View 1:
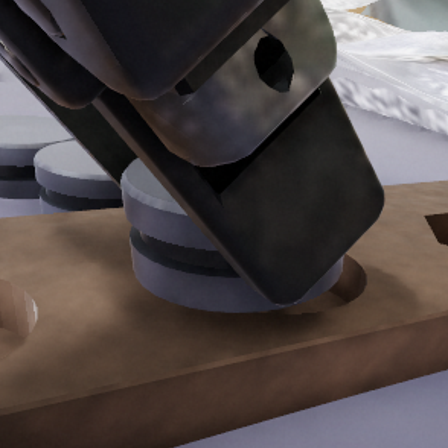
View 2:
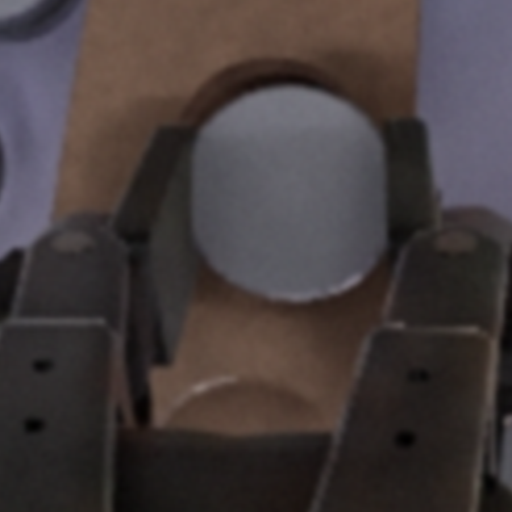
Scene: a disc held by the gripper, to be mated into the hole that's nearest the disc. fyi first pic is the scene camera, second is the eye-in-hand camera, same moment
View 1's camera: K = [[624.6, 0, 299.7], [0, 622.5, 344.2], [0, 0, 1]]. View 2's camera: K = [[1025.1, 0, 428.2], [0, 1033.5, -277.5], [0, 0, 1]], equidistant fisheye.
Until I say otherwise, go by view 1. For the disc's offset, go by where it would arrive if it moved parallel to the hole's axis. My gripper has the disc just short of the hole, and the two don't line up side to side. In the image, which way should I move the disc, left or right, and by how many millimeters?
Right, 5.5 mm
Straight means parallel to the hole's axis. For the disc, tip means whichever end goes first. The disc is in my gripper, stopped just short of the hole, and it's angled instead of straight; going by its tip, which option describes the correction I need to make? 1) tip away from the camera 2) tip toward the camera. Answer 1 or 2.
2
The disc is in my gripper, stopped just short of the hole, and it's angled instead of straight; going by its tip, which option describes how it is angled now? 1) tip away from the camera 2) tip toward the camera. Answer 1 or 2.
1
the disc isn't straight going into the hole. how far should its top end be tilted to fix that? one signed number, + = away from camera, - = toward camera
+2°
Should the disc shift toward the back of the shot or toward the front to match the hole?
Toward the back
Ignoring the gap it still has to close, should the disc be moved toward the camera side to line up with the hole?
No
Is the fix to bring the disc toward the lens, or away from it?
Away from the lens, 10.0 mm.
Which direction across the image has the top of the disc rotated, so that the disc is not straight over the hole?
Left
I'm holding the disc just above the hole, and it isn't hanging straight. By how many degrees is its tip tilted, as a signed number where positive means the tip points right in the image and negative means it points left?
4°
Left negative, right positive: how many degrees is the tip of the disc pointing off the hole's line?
4°
